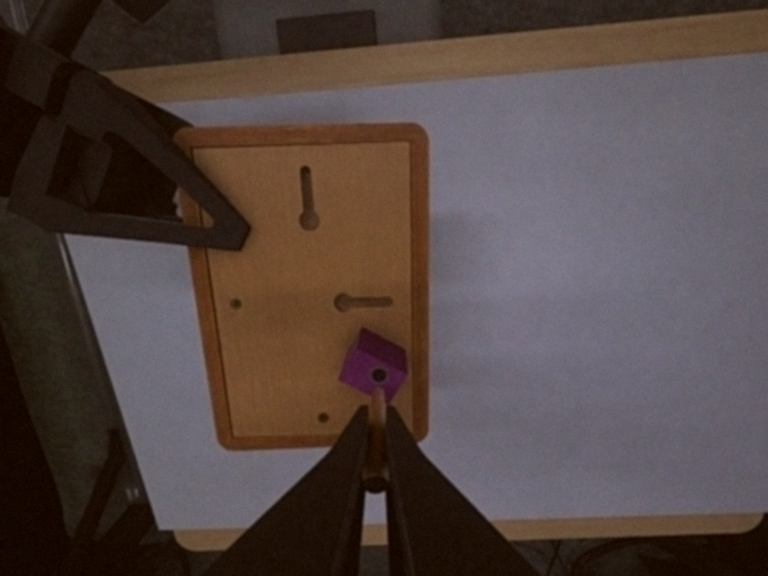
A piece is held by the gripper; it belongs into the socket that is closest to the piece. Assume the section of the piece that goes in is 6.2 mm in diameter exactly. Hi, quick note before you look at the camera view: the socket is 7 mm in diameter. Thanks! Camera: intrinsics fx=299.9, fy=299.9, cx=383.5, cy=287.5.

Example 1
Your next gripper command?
Tilt the piece's rear end 4.7° toward the camera, pivoting on its leading end. Shift the piece 2 mm toward the camera. Then slide it straight in.
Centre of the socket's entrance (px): (379, 375)
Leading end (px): (377, 392)
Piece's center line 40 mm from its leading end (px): (375, 482)
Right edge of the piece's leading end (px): (383, 392)
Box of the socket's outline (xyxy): [371, 368, 386, 382]
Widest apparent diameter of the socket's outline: 16 px
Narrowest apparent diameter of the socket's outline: 14 px
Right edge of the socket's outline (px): (386, 375)
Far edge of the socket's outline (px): (378, 382)
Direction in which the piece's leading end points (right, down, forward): [0.00, -0.32, 0.95]
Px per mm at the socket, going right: 2.2
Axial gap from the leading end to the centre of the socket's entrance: 10 mm
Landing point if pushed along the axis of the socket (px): (378, 379)
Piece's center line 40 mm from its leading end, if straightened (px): (372, 473)
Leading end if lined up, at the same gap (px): (378, 388)
